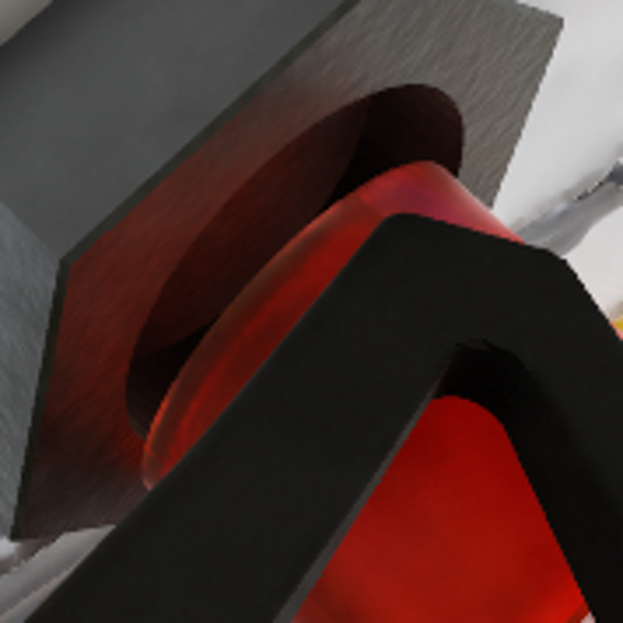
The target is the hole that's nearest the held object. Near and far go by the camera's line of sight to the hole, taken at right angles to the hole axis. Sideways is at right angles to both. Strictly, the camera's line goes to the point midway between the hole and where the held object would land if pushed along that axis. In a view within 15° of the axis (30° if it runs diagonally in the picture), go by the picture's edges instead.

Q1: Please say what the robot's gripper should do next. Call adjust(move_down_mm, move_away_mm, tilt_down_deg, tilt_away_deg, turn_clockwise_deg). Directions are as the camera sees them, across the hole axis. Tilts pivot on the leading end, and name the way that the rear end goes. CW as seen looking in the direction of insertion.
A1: adjust(-3.7, -4.0, 0, -5, 0)
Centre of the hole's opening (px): [303, 272]
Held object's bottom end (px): [302, 333]
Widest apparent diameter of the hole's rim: 461 px
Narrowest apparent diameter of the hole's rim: 188 px
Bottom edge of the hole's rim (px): [148, 443]
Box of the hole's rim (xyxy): [126, 84, 463, 448]
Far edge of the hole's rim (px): [363, 331]
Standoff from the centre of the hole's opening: 1.9 mm
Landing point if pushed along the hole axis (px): [287, 318]
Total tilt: 5°
